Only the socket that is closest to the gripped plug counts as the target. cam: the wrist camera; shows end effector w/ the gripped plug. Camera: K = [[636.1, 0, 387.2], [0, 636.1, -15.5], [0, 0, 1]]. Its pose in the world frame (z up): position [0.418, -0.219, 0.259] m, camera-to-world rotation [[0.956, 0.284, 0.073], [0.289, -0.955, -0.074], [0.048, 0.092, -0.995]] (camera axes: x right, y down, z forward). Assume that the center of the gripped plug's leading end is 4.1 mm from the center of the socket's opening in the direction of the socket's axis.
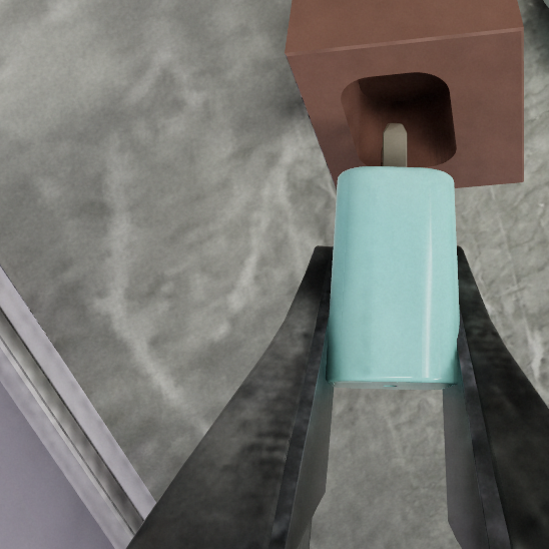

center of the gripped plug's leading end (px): (393, 132)
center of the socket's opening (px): (401, 125)
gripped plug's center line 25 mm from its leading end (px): (392, 229)
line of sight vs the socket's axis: 54°
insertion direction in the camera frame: [-0.01, -0.67, 0.74]
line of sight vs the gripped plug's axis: 69°
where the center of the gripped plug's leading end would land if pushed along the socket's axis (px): (393, 120)
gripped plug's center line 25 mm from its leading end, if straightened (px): (396, 219)
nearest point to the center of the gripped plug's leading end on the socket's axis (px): (401, 137)
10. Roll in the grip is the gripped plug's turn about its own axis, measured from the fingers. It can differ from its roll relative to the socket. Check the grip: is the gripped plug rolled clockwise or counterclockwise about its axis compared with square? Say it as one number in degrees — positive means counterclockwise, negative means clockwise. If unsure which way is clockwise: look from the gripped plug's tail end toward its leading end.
-2
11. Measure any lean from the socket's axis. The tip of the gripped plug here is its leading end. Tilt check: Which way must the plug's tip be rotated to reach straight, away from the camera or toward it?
The tip must be rotated 14° away from the camera.
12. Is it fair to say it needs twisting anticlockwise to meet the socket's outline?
Yes
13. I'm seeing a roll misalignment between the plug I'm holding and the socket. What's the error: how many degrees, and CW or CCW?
11° CW
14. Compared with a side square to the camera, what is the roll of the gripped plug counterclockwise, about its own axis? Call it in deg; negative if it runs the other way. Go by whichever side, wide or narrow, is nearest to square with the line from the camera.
-3
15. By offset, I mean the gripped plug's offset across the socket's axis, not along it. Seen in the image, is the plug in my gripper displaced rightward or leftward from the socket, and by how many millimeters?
Leftward, 2 mm
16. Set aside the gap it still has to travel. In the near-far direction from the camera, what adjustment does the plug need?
Move it farther from the camera.
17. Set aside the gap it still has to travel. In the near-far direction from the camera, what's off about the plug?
It's too near the camera.
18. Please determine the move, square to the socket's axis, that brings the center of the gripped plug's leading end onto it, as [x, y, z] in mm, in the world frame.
[2.7, -1.3, -1.4]
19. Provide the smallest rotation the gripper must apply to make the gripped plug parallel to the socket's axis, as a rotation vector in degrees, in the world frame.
[-14, -3, 1]
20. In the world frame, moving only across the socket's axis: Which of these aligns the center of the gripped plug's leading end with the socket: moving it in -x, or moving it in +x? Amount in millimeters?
3 mm +x
